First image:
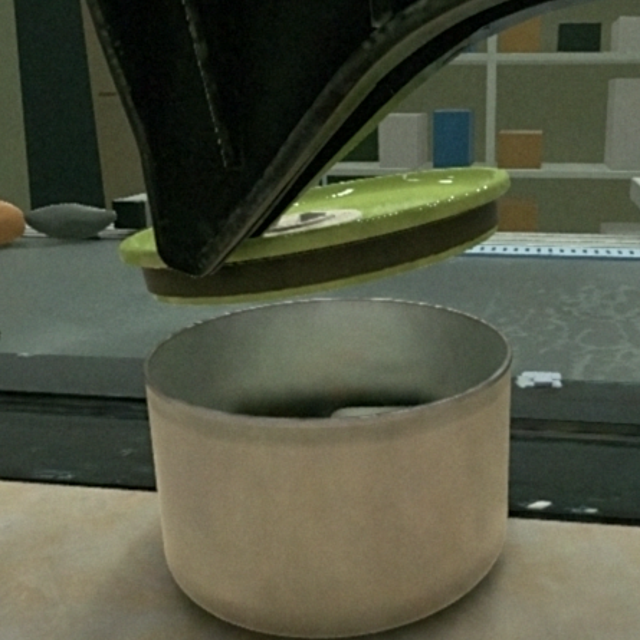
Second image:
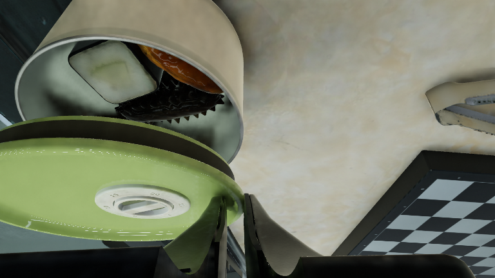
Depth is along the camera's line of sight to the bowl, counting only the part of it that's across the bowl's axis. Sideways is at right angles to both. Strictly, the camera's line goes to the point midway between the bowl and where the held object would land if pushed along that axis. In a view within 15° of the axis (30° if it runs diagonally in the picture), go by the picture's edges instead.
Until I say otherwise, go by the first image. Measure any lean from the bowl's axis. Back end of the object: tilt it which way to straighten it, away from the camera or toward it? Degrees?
Toward the camera, 2°
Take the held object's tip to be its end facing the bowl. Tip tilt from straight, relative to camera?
2° toward the camera.
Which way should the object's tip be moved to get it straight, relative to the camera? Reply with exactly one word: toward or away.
away
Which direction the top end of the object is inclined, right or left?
It is inclined to the left.
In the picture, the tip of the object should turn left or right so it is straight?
left
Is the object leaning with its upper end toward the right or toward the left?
Its upper end is leaning toward the left.
